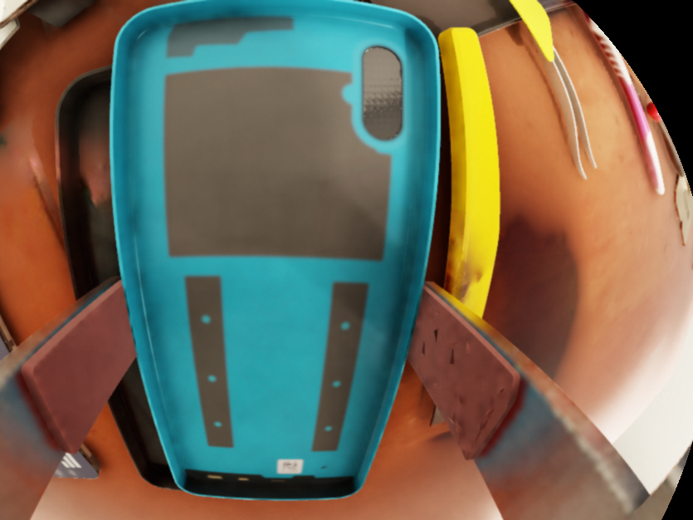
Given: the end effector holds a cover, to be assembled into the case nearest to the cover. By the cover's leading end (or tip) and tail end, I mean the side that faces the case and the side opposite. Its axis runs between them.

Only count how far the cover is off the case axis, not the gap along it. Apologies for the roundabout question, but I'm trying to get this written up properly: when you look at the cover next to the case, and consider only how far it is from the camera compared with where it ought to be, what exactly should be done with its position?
Move it farther from the camera
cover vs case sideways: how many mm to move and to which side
18.7 mm, left
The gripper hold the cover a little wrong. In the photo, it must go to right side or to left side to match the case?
Left side
